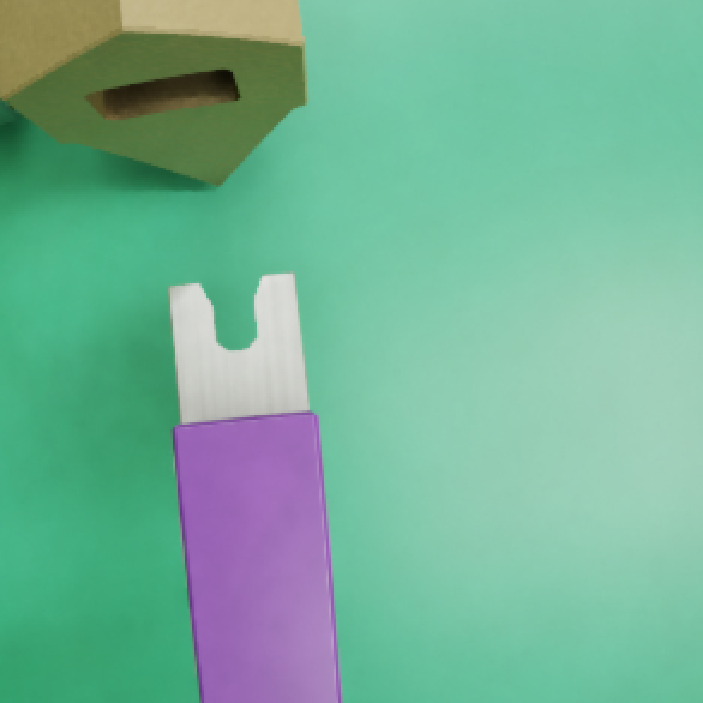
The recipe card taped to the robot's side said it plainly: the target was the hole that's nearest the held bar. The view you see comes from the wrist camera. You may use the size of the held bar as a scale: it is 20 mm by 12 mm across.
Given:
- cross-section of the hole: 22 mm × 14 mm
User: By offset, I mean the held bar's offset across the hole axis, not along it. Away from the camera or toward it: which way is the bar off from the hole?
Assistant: toward

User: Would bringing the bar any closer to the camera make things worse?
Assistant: Yes

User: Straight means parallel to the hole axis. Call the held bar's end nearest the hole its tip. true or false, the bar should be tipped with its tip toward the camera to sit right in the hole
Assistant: true

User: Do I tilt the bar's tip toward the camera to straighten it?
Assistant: Yes.

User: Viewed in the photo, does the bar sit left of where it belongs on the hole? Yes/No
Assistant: No

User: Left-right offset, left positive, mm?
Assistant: -7 mm
